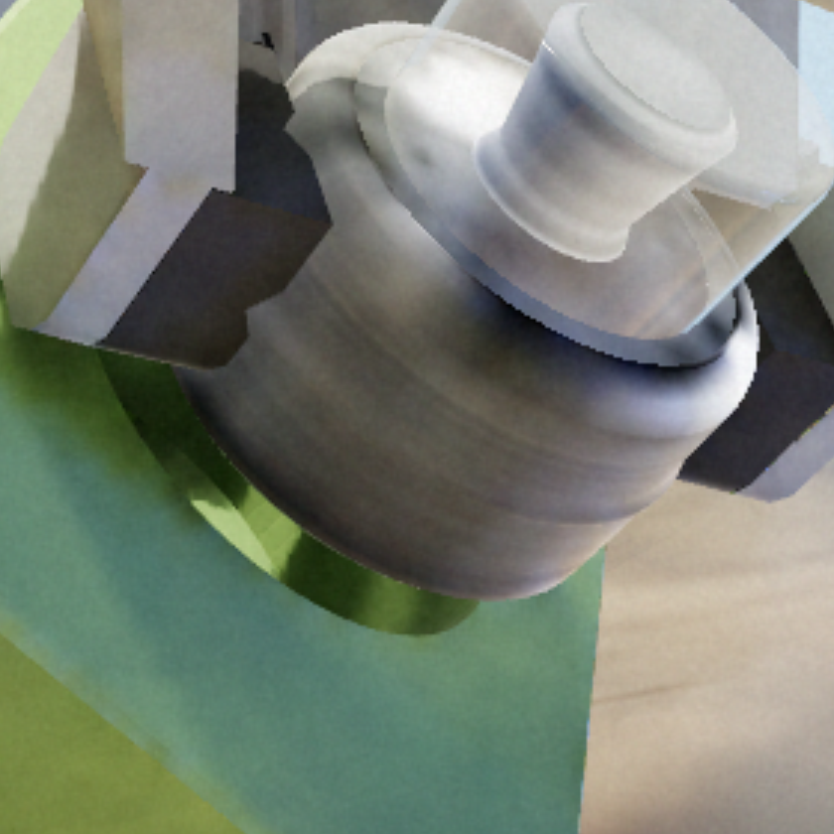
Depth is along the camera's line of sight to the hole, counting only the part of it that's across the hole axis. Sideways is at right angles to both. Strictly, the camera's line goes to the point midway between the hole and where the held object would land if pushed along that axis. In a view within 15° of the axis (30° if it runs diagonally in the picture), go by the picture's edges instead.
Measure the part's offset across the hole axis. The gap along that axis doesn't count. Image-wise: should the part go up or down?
Up
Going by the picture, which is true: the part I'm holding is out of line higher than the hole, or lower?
lower
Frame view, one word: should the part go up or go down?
up
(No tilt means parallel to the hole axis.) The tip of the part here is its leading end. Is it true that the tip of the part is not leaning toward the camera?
Yes
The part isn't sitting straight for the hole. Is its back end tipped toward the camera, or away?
Toward
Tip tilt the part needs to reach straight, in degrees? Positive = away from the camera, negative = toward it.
-8°
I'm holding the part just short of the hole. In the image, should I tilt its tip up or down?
Up
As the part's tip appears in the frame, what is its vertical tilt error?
Tip tilted down
